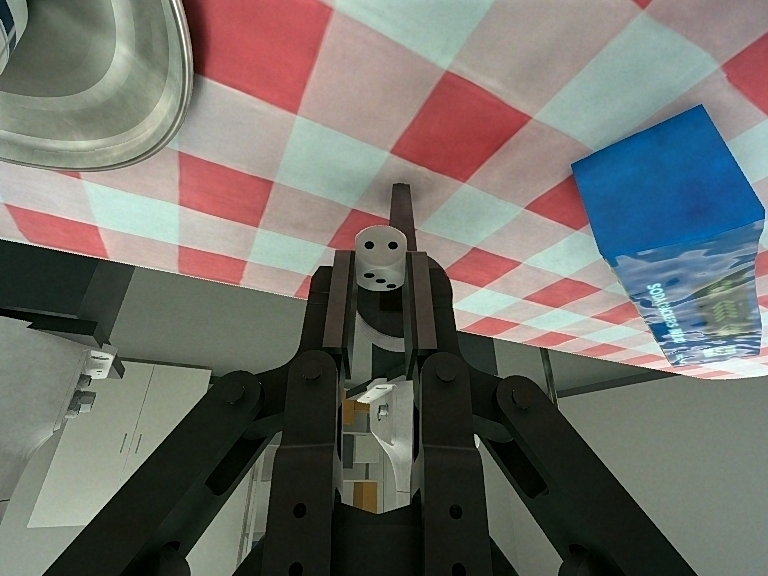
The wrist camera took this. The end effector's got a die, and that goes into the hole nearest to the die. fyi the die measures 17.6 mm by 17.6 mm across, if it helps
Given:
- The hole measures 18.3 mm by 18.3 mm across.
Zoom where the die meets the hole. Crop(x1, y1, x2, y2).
crop(280, 170, 450, 340)
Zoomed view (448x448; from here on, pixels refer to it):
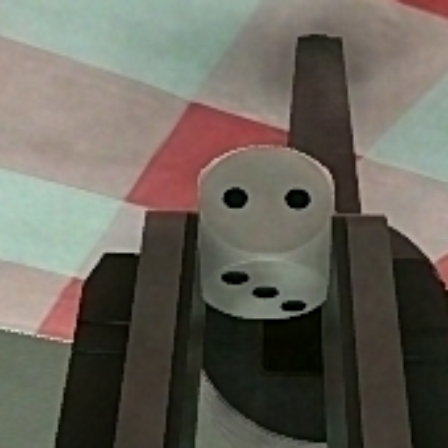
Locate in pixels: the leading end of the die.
[263, 266]
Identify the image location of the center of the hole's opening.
[323, 317]
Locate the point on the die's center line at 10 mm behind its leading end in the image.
[265, 230]
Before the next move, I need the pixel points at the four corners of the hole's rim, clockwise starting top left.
[264, 263], [380, 266], [385, 374], [261, 371]
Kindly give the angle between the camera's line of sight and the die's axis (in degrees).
29
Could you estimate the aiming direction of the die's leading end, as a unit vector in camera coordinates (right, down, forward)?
[-0.03, 0.45, 0.89]
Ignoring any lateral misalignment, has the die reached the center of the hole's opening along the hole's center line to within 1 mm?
No
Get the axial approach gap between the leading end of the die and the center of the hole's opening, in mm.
11
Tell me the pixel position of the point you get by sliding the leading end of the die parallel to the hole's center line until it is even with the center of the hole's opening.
[262, 300]
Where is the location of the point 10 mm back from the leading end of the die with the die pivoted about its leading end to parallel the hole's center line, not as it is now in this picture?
[265, 229]
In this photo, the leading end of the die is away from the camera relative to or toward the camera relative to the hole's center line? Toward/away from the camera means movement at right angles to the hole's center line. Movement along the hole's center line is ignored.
Away
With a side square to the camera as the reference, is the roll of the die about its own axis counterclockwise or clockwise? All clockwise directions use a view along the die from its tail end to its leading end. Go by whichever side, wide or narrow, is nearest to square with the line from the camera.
Counterclockwise
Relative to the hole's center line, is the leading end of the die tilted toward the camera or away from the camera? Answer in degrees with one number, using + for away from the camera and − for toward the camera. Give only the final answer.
0
